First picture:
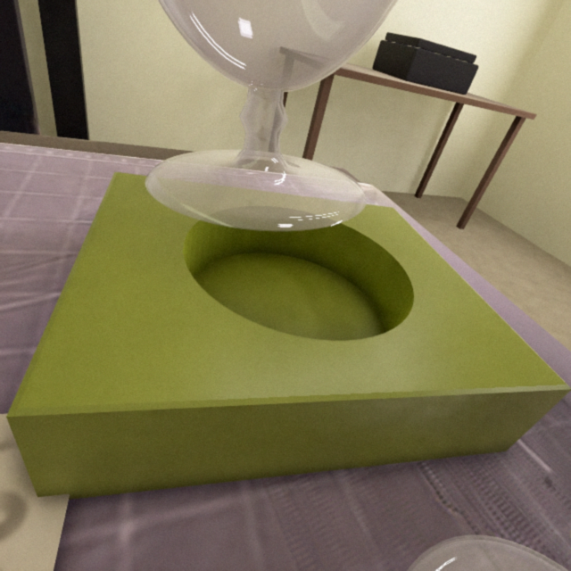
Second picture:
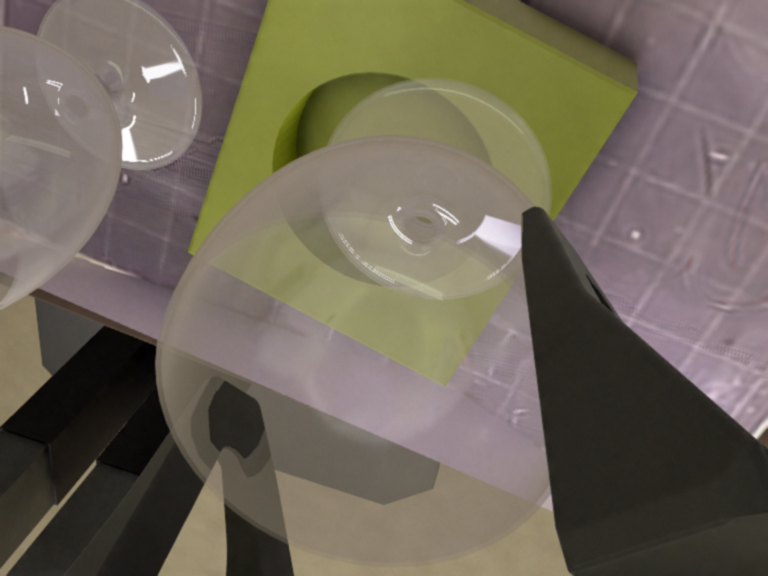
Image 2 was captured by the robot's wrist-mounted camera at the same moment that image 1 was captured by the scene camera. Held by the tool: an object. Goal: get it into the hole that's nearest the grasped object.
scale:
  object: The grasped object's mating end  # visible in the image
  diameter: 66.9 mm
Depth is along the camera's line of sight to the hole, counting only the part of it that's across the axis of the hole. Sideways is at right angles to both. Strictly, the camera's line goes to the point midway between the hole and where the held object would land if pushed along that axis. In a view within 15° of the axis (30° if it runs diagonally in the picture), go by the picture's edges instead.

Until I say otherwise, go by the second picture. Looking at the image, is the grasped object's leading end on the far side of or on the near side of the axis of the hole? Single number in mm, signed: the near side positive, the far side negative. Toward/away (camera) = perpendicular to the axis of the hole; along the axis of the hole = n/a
15.2
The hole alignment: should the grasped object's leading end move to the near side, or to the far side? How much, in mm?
Far side, 15.2 mm
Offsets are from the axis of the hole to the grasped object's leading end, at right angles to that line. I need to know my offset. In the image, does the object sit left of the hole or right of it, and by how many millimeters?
Right of it, 14.8 mm
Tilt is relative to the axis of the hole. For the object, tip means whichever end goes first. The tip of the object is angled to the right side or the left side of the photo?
It is angled to the left side.
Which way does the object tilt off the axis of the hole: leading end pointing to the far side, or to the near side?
Far side
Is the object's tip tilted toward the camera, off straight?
No.
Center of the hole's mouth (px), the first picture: (302,257)
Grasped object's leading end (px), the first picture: (259,185)
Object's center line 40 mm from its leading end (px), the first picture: (269,29)
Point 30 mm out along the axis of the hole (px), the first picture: (329,163)
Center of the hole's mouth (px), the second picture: (380,187)
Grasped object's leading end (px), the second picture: (433,194)
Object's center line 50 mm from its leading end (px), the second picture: (407,269)
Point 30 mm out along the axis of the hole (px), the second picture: (352,229)
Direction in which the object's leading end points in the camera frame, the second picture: [0.17, -0.45, 0.88]
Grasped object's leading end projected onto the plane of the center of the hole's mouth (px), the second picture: (443,174)
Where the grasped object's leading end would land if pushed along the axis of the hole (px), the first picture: (251,229)
